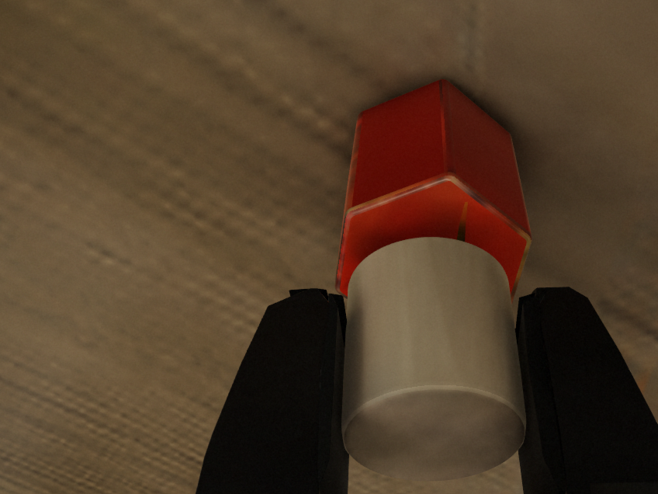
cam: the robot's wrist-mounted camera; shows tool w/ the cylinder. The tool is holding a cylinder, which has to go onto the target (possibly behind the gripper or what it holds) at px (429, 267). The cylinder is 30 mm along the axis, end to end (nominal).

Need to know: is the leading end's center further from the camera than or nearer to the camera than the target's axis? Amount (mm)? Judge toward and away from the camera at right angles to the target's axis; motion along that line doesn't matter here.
4 mm nearer
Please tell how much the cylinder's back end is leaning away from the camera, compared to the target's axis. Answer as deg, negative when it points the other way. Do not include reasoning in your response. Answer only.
9.9
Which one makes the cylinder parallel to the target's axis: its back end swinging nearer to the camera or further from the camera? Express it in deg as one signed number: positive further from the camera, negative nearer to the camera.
-9.9
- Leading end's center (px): (428, 290)
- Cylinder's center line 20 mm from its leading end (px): (432, 384)
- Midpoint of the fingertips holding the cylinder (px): (429, 326)
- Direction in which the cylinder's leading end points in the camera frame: [-0.01, -0.73, 0.68]
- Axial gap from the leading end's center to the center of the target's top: 12 mm
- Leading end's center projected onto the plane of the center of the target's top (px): (427, 250)
